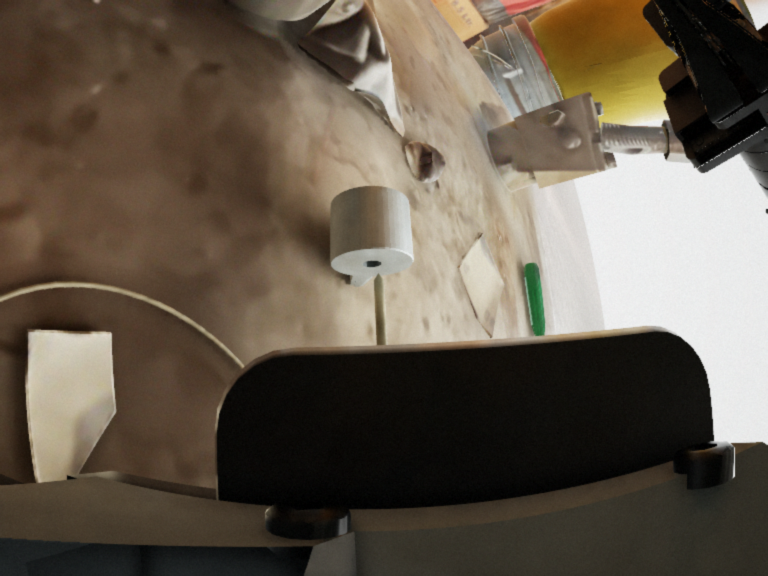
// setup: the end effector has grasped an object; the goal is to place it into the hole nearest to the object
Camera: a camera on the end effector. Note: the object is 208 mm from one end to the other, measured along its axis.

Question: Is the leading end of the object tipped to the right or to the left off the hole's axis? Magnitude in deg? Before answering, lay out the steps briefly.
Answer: Leading end at [378, 272]
20 mm back along its center line: [381, 325]
If it were straight, that would be at [380, 325]
The difference has a component of 0.1 px to the right
At about 2.79 px/mm, that's 0.1 / 2.79 = 0.0 mm
Its rear end leans asin(0.0 / 20) = 0° that way
Final answer: 0 degrees
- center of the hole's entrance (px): [372, 263]
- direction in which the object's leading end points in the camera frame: [-0.05, -0.96, 0.29]
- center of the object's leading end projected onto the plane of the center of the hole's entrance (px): [378, 263]
